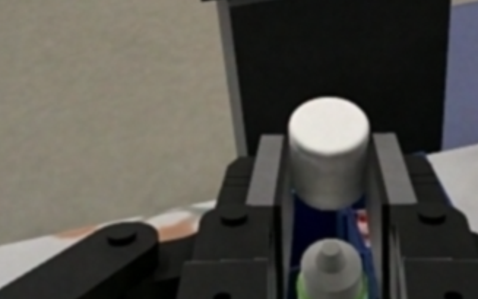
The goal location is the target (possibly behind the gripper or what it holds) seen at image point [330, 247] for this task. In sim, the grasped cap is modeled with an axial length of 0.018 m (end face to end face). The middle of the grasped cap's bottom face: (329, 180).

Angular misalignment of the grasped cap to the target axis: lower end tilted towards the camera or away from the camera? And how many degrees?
away, 1°
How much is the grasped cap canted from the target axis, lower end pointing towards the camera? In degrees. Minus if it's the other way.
-1
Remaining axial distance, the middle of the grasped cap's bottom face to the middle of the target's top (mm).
20 mm
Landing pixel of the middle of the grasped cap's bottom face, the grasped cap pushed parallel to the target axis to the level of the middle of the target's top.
(331, 235)
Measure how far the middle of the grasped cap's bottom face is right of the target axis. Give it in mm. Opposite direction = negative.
0
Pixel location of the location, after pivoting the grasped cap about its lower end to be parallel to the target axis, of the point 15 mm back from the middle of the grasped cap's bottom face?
(327, 133)
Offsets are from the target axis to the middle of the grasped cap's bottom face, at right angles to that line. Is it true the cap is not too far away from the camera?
No
